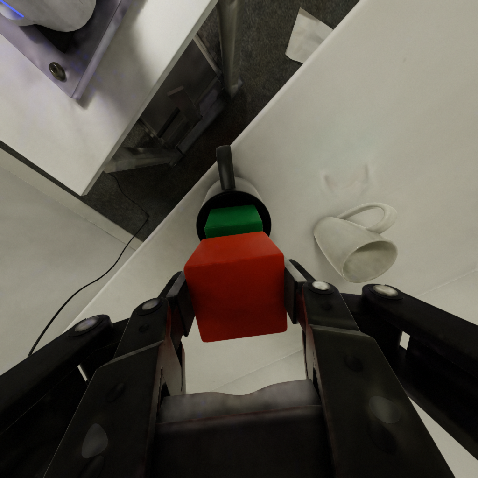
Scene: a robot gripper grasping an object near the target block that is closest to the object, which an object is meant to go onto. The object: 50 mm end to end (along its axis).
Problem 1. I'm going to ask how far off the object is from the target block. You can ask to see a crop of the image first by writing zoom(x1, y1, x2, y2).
zoom(150, 190, 310, 350)
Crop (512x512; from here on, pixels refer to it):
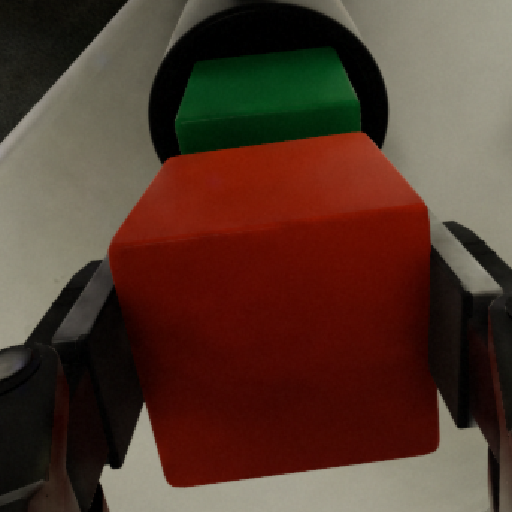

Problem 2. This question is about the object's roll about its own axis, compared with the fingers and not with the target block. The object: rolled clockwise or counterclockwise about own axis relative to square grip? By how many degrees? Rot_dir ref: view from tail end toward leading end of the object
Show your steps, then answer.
Across its leading end, its midline runs from (185, 244) to (372, 219)
Square in the fingers, that would run from (184, 242) to (372, 221)
So it's rolled about 1° counterclockwise
Answer: counterclockwise, 1°

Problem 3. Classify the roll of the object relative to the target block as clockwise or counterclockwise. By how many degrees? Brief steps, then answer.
Across its leading end, its midline runs from (185, 244) to (372, 219)
Matched to the target block, that would run from (184, 242) to (372, 221)
So it's rolled about 1° counterclockwise
Answer: counterclockwise, 1°

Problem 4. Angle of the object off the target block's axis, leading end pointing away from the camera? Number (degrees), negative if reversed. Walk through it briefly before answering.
Leading end at (278, 231)
50 mm back along its center line: (287, 362)
If it were straight, that would be at (290, 413)
The difference has a component of 43.9 px toward the camera
At about 3.72 px/mm, that's 43.9 / 3.72 = 11.8 mm
Its tail end leans asin(11.8 / 50) = 14° that way, so its leading end points away from the camera
Answer: 14

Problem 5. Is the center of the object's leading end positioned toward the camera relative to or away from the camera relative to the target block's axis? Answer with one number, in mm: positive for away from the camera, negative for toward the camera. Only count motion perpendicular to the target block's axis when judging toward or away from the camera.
3.2

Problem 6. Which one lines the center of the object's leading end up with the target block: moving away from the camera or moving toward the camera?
toward
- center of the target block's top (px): (276, 189)
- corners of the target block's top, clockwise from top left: (171, 121), (361, 100), (364, 246), (205, 264)
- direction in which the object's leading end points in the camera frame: [-0.04, -0.28, 0.96]
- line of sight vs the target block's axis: 34°
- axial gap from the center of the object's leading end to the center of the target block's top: 15.1 mm
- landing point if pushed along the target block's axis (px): (276, 198)
